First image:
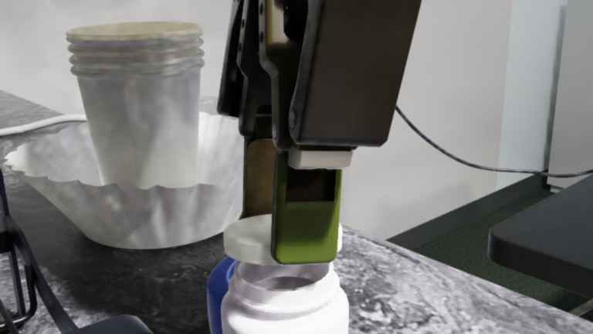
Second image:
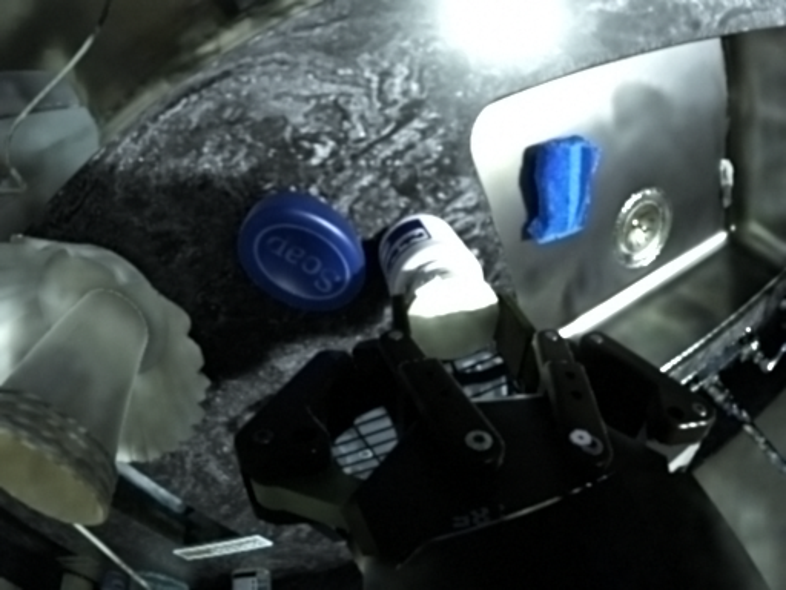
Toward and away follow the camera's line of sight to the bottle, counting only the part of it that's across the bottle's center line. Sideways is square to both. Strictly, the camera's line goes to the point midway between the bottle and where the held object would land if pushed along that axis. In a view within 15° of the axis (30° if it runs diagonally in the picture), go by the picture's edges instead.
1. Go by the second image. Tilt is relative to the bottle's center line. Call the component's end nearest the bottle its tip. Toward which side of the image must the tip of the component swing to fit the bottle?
Left
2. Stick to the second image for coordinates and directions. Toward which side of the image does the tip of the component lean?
Right
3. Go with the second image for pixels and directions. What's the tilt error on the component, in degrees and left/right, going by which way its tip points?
6.4° right
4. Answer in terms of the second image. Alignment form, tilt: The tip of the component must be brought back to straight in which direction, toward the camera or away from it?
The tip must be brought back 5.3° toward the camera.
